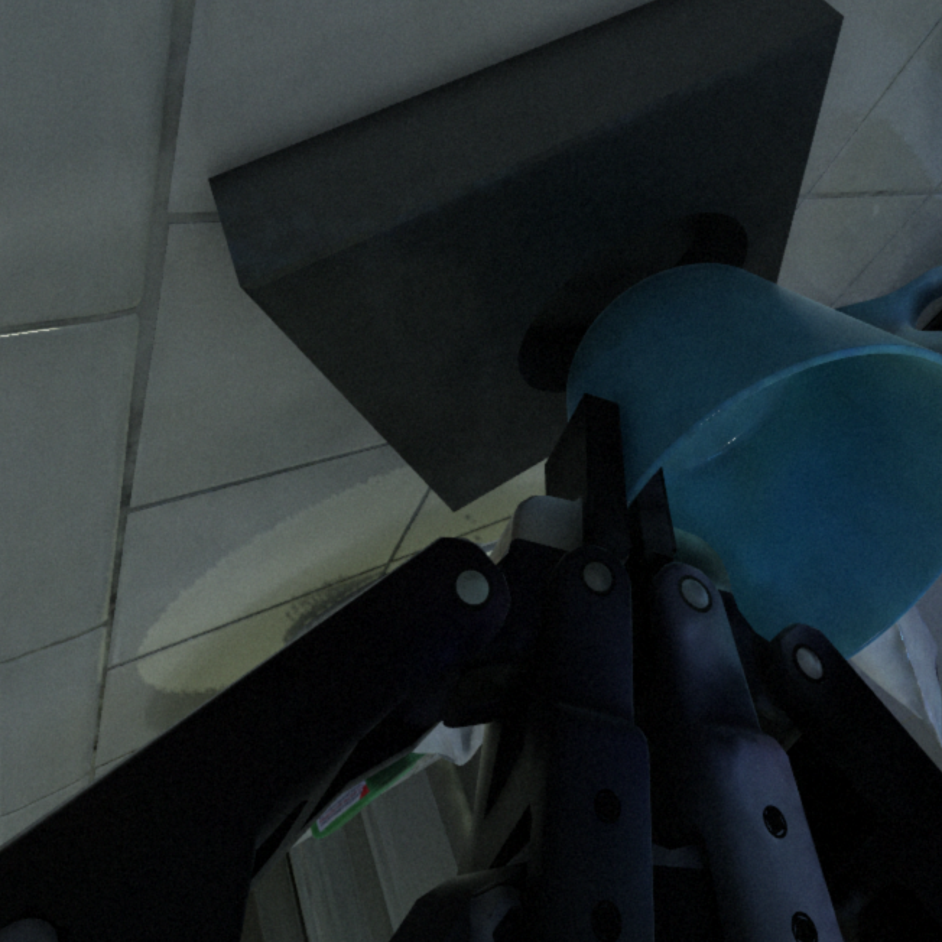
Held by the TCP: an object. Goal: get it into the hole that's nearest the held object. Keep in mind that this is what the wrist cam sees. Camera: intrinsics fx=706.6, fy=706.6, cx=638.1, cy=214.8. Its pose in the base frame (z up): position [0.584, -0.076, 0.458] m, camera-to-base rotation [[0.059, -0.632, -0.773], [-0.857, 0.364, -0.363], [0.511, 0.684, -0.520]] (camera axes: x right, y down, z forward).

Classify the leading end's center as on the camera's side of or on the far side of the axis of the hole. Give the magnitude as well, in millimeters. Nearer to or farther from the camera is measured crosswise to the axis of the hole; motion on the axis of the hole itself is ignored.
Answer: Far side, 4 mm
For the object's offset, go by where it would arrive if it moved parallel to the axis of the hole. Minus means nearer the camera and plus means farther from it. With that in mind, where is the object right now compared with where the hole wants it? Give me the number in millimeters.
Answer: +4 mm
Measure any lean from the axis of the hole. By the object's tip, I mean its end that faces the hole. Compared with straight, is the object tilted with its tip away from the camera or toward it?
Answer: It's tilted with its tip away from the camera.
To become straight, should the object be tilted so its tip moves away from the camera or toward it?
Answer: It should be tilted so its tip moves toward the camera.
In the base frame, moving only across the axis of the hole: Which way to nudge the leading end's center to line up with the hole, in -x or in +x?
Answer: +x
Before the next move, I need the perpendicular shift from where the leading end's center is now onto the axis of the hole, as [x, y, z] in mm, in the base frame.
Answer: [3.9, 1.5, 0.0]
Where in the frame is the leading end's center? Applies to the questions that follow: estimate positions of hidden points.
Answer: [678, 365]
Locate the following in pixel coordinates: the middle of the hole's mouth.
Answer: [639, 308]
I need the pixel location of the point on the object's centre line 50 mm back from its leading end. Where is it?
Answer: [769, 493]
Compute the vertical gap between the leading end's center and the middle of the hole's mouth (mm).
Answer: 20 mm
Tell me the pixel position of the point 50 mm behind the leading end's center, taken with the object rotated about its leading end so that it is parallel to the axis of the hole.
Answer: [787, 525]
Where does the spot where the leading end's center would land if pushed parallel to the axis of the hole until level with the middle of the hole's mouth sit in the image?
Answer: [643, 313]
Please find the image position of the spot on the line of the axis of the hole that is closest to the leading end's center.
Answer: [675, 361]
